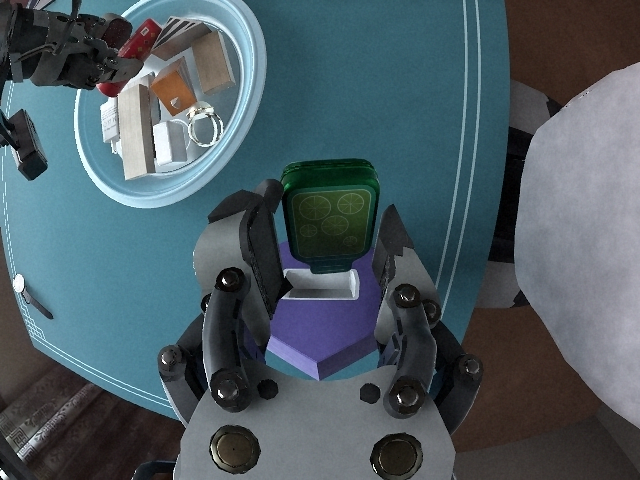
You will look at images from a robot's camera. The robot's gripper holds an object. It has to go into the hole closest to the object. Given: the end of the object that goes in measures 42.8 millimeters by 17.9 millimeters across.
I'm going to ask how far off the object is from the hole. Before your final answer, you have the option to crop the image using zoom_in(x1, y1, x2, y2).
zoom_in(170, 130, 390, 350)
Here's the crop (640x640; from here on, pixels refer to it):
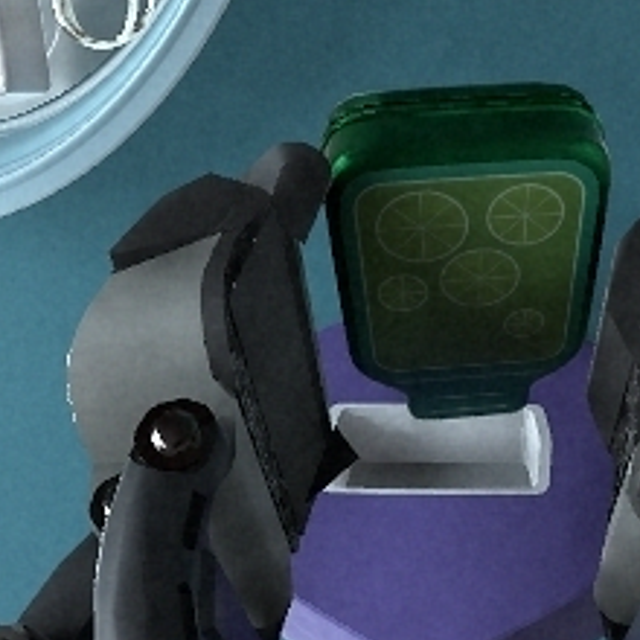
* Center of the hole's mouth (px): (434, 447)
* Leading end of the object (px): (464, 387)
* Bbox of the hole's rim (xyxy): [326, 407, 542, 489]
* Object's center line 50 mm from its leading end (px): (464, 189)
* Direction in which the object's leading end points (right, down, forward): [0.03, 0.66, 0.75]
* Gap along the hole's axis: 22 mm
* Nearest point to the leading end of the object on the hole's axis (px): (430, 387)
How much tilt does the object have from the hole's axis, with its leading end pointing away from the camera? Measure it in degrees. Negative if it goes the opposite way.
0
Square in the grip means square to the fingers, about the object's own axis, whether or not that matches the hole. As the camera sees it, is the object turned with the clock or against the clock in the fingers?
against
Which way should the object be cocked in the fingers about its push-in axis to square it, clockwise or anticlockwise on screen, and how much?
clockwise, 7°
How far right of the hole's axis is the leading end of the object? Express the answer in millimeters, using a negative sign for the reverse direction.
+7
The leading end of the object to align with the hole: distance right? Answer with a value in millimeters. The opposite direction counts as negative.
-7
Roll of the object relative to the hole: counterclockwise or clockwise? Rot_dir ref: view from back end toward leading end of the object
Counterclockwise
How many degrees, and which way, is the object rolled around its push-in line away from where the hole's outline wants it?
6° counterclockwise.
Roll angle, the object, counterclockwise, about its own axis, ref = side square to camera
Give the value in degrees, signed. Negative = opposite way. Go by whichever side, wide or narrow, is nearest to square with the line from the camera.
+6
